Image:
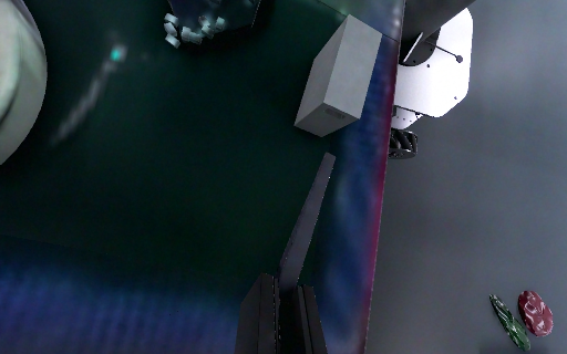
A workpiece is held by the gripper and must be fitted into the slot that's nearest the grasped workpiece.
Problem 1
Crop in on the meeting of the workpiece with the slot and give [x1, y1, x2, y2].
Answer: [270, 90, 430, 250]
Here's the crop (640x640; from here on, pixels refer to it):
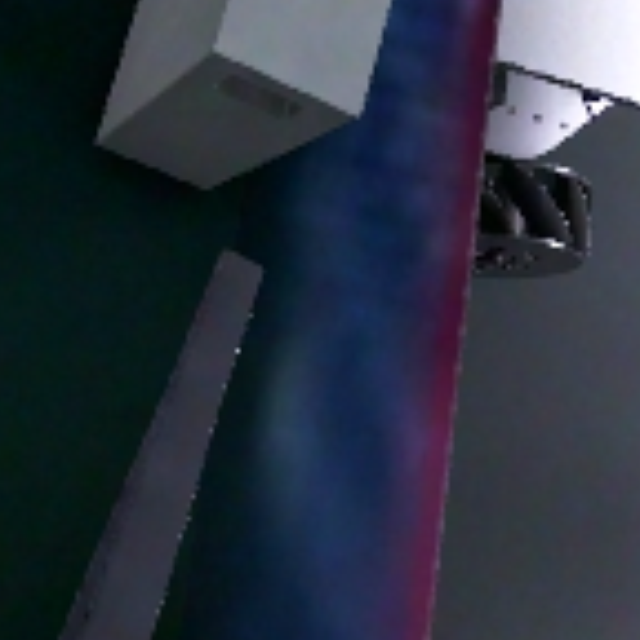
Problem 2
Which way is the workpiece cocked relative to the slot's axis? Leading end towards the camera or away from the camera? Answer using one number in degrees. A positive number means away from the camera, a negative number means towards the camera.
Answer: -1
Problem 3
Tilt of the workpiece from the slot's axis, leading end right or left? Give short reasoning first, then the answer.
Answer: Leading end at (243, 260)
50 mm back along its center line: (120, 593)
If it were straight, that would be at (147, 604)
The difference has a component of 28.9 px left
At about 7.47 px/mm, that's 28.9 / 7.47 = 3.9 mm
Its back end leans asin(3.9 / 50) = 4° that way, so its leading end points right
=> Right
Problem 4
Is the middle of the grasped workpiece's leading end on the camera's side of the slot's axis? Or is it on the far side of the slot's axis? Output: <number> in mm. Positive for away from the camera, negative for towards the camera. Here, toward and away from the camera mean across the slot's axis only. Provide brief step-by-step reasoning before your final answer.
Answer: Leading end at (243, 260), slot at (258, 97)
Gap along the axis ≈ 22.7 mm
Pushed straight in, it lands at (283, 115)
Its miss has a component of 12.3 px away from the camera
Scale that way ≈ 3.13 px/mm
Offset = 12.3 / 3.13 = 3.9 mm
=> 3.9
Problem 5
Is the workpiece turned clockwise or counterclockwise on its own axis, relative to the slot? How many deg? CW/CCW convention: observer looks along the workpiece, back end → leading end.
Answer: Hard to tell from this view: probably between 22 degrees clockwise and 9 degrees counterclockwise. I'd look again from closer, or from another side.
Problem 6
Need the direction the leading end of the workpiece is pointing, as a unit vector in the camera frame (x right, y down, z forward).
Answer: [0.36, -0.93, 0.11]
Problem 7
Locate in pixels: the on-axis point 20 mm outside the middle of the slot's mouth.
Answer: (222, 227)
